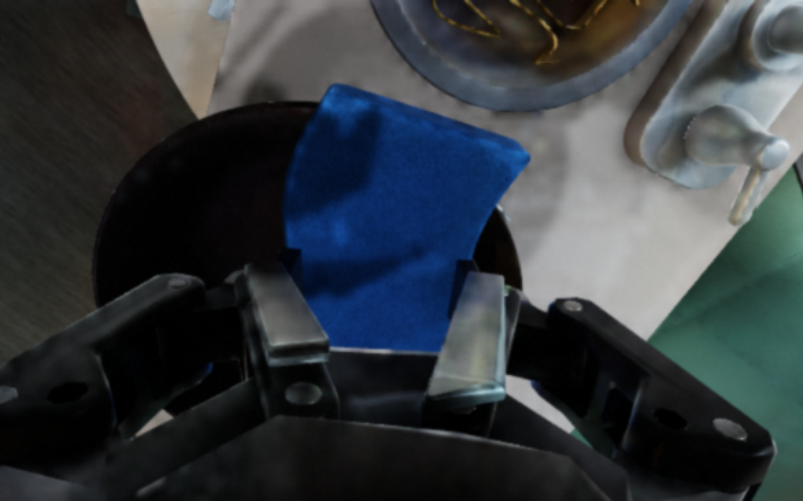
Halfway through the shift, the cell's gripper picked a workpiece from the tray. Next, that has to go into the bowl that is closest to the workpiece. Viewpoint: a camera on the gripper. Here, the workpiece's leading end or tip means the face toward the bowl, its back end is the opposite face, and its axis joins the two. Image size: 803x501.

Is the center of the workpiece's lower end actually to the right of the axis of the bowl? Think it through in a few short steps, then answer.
Leading end at (380, 259), bowl at (313, 320)
Gap along the axis ≈ 6.3 mm
Pushed straight in, it lands at (380, 252)
Its miss has a component of 57.9 px to the right
Scale that way ≈ 2.56 px/mm
Offset = 57.9 / 2.56 = 22.6 mm
Answer: yes
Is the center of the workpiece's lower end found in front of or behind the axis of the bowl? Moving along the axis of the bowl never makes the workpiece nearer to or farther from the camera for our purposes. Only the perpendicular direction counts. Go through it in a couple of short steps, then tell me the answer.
Leading end at (380, 259), bowl at (313, 320)
Gap along the axis ≈ 6.3 mm
Pushed straight in, it lands at (380, 252)
Its miss has a component of 76.1 px toward the viewer
Scale that way ≈ 2.19 px/mm
Offset = 76.1 / 2.19 = 34.7 mm
Answer: in front
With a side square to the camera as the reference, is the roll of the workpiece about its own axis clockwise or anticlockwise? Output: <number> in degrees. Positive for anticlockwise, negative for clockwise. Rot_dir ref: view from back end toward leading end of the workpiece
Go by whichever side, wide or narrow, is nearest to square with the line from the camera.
-11
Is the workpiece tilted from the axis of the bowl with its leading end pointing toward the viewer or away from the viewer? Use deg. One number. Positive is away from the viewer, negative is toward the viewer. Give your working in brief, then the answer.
Leading end at (380, 259)
10 mm back along its center line: (380, 273)
If it were straight, that would be at (380, 272)
The difference has a component of 1.0 px away from the viewer
At about 2.52 px/mm, that's 1.0 / 2.52 = 0.4 mm
Its back end leans asin(0.4 / 10) = 2° that way, so its leading end points toward the viewer
Answer: -2
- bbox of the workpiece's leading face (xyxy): [271, 76, 523, 385]
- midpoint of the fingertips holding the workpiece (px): (378, 262)
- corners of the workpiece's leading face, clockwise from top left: (303, 76), (523, 126), (434, 385), (271, 361)
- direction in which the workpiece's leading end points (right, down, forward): [-0.03, -0.51, 0.86]
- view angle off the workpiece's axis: 29 degrees
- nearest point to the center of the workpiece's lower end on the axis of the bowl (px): (311, 329)
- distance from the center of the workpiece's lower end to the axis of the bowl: 41.4 mm
